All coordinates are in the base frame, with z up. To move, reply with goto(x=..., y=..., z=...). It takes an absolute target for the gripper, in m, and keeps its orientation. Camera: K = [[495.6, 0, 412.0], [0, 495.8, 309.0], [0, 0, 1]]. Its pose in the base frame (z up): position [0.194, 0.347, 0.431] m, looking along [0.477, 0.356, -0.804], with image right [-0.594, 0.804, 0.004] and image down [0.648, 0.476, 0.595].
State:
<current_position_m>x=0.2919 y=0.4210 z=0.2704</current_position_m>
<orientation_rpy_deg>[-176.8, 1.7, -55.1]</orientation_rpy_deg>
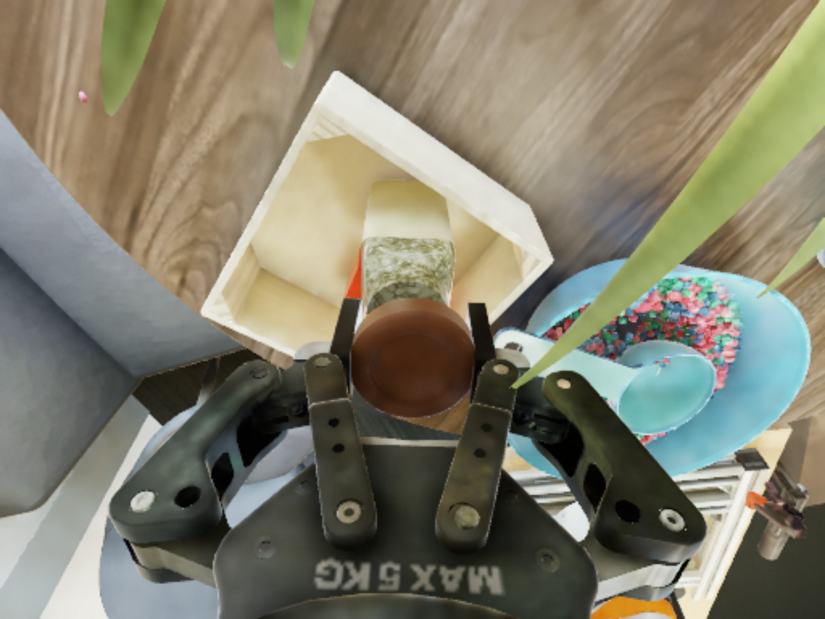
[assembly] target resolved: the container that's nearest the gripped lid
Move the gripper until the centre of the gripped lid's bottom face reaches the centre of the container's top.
goto(x=0.2978, y=0.4225, z=0.2426)
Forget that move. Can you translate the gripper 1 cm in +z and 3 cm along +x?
goto(x=0.3219, y=0.4210, z=0.2804)
